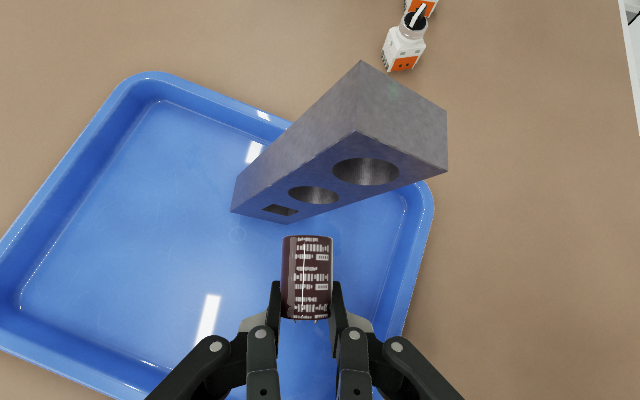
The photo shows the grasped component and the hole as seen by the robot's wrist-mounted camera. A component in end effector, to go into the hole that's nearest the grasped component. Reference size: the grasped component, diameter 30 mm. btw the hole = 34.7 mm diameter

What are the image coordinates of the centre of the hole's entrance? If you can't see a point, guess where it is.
[313, 195]
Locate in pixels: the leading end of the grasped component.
[307, 237]
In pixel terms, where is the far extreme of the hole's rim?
[312, 203]
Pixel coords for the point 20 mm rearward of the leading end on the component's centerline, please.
[306, 272]
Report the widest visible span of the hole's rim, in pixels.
52
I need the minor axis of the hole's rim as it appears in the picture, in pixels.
17
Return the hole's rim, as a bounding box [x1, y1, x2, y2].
[287, 186, 339, 204]
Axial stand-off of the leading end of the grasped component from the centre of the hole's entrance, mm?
30.7 mm
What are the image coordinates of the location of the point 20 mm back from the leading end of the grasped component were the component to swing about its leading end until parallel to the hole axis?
[303, 271]
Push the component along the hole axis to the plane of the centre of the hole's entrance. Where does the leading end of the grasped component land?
[313, 189]
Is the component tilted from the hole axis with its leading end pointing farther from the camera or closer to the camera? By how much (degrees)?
5° closer
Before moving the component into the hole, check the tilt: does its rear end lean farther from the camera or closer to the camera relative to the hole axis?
Farther
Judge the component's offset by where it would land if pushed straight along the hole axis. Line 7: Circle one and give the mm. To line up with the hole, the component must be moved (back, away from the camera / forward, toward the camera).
Back, away from the camera, 13.1 mm
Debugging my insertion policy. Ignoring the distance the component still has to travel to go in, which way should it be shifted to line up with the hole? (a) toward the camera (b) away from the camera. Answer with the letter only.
b
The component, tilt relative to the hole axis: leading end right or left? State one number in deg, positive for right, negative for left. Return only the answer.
-5
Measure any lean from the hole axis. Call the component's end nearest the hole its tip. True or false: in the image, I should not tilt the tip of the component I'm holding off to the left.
True
